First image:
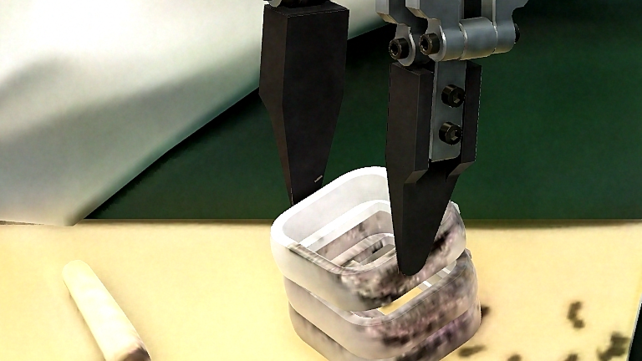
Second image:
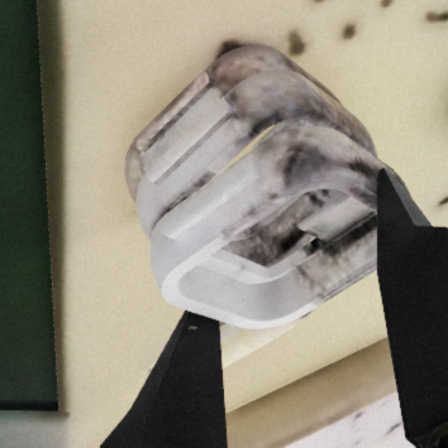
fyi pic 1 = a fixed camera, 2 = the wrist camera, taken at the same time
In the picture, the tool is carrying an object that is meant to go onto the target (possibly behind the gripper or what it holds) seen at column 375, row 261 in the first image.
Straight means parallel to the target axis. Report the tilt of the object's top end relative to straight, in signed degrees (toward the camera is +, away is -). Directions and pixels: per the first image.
-7.1°
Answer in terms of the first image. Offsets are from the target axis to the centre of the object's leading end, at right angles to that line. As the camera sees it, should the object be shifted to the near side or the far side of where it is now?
the far side
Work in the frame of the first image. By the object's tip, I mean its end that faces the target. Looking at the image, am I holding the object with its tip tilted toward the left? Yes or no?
No
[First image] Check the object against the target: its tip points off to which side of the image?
Right
